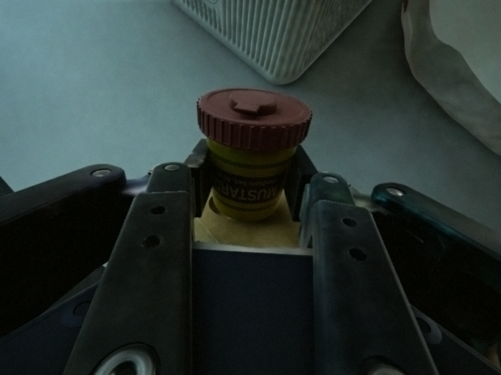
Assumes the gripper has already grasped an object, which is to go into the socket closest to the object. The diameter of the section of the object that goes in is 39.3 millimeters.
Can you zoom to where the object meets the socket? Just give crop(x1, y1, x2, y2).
crop(110, 50, 340, 280)
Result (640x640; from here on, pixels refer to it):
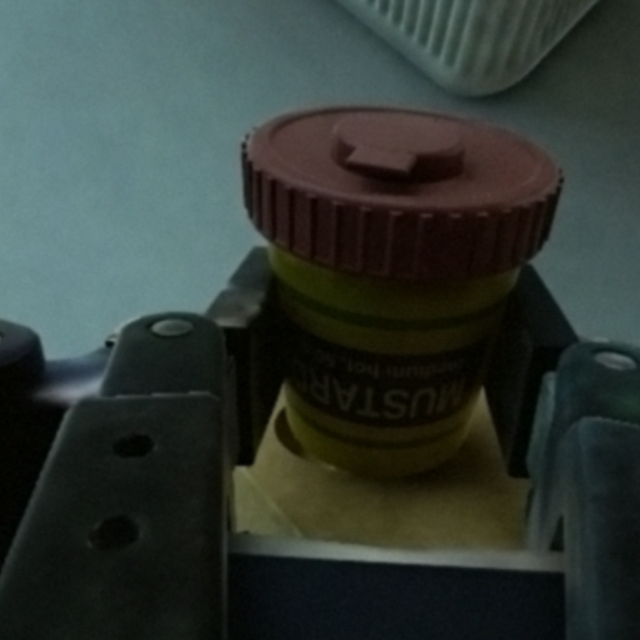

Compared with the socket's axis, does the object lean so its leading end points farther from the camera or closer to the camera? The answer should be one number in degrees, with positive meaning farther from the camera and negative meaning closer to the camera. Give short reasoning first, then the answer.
If it were straight, the object would be seen about 63° from end-on
It's seen about 49° from end-on
Its tail end leans 63 - 49 = 14° closer to the camera, so its leading end points farther from the camera
Answer: 14

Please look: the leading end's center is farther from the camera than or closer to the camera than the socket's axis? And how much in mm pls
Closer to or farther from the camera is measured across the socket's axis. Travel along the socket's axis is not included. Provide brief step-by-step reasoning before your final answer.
Leading end at (378, 412), socket at (367, 424)
Gap along the axis ≈ 6.3 mm
Pushed straight in, it lands at (376, 439)
Its miss has a component of 14.1 px closer to the camera
Scale that way ≈ 2.19 px/mm
Offset = 14.1 / 2.19 = 6.4 mm
Answer: 6.4 mm closer

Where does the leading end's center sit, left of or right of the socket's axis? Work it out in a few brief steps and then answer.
Leading end at (378, 412), socket at (367, 424)
Gap along the axis ≈ 6.3 mm
Pushed straight in, it lands at (376, 439)
Its miss has a component of 9.7 px right
Scale that way ≈ 4.61 px/mm
Offset = 9.7 / 4.61 = 2.1 mm
Answer: right
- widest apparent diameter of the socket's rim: 186 px
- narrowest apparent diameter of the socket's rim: 87 px
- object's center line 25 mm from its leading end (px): (388, 310)
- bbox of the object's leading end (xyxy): [286, 359, 468, 480]
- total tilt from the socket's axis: 15 degrees
